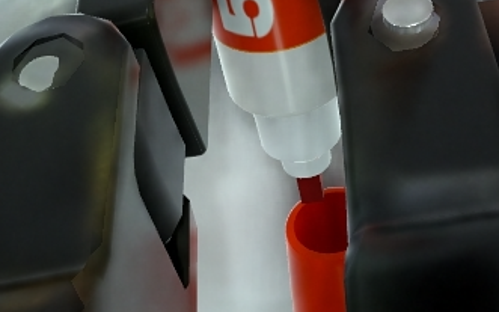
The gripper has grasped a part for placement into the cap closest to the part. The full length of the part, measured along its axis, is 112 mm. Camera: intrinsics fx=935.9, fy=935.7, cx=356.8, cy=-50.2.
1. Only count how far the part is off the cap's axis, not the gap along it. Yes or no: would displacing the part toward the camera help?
No
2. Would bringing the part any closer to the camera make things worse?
Yes
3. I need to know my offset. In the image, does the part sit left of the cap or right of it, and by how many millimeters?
Left of it, 2 mm
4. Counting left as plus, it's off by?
2 mm
